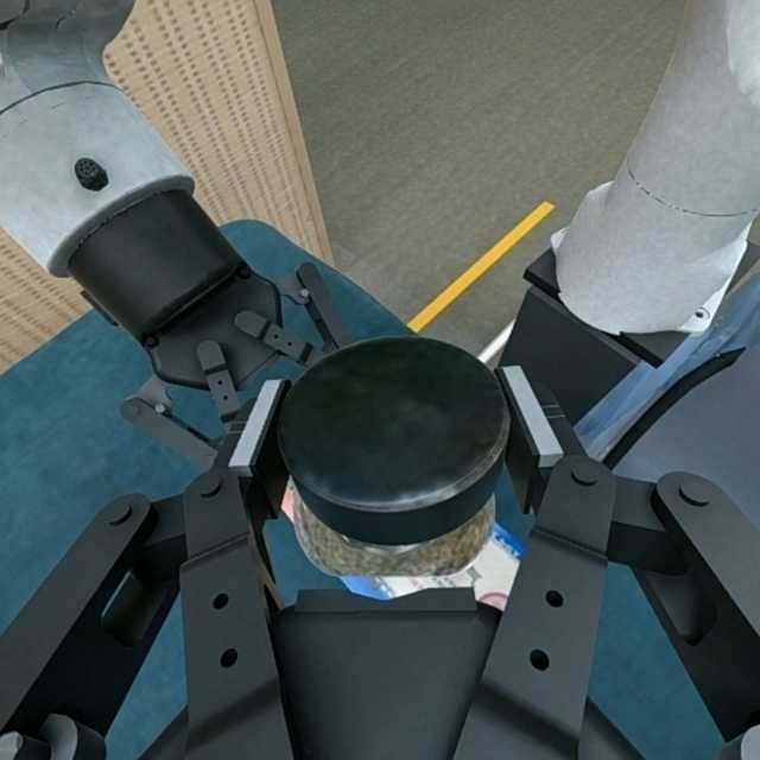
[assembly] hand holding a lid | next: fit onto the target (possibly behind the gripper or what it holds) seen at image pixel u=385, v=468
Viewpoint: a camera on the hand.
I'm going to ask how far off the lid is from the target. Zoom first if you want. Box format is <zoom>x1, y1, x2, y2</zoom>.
<zoom>250, 310, 600, 660</zoom>
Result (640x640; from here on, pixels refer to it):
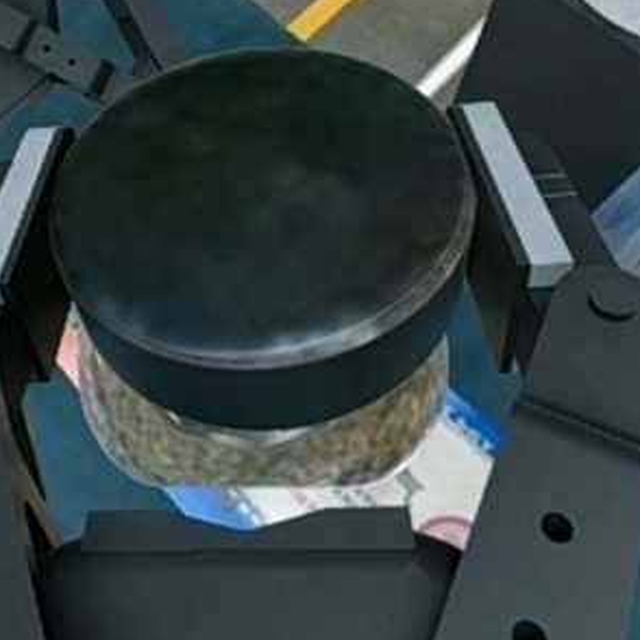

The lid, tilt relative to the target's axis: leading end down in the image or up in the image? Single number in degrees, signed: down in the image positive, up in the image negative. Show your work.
Leading end at (266, 250)
20 mm back along its center line: (255, 170)
If it were straight, that would be at (262, 210)
The difference has a component of 43.2 px up in the image
At about 6.11 px/mm, that's 43.2 / 6.11 = 7.1 mm
Its upper end leans asin(7.1 / 20) = 21° that way, so its leading end points down in the image
Final answer: 21

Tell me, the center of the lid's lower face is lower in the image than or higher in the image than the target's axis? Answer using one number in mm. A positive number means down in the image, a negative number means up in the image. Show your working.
Leading end at (266, 250), target at (247, 289)
Gap along the axis ≈ 22.1 mm
Pushed straight on, it lands at (270, 283)
Its miss has a component of 6.2 px up in the image
Scale that way ≈ 4.95 px/mm
Offset = 6.2 / 4.95 = 1.3 mm
Final answer: -1.3
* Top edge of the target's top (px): (246, 155)
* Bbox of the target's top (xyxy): [103, 158, 394, 448]
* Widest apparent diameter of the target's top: 294 px
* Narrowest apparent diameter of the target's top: 287 px
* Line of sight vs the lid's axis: 38°
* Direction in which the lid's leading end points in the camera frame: [0.11, 0.73, 0.67]
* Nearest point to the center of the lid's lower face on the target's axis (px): (240, 257)
